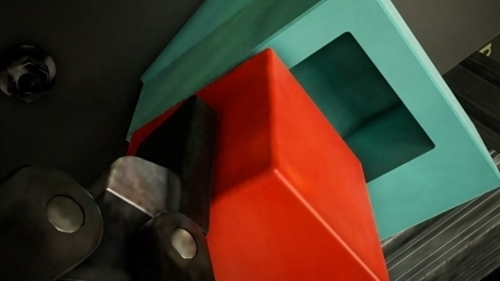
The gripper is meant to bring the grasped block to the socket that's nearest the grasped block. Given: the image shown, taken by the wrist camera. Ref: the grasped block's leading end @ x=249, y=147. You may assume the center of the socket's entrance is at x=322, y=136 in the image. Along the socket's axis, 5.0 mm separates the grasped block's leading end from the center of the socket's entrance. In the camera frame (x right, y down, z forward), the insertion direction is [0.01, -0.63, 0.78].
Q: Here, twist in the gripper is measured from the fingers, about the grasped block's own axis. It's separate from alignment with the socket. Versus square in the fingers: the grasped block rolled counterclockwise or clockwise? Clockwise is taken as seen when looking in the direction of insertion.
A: Clockwise
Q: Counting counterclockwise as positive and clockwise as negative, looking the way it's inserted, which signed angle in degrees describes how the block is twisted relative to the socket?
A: -3°
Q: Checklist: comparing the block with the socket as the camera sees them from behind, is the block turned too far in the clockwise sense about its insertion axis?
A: Yes
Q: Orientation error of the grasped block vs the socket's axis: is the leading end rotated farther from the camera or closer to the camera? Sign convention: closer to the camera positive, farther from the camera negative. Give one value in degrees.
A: 0
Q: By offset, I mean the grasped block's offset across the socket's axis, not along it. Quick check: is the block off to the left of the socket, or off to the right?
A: It's off to the left.
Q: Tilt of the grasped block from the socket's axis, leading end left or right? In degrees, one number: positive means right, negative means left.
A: 0
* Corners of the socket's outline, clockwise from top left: x=205, y=124, x=348, y=29, x=436, y=147, x=303, y=215
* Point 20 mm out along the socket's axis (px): x=330, y=184
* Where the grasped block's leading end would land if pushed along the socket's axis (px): x=249, y=136
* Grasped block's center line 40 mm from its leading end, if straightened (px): x=246, y=264
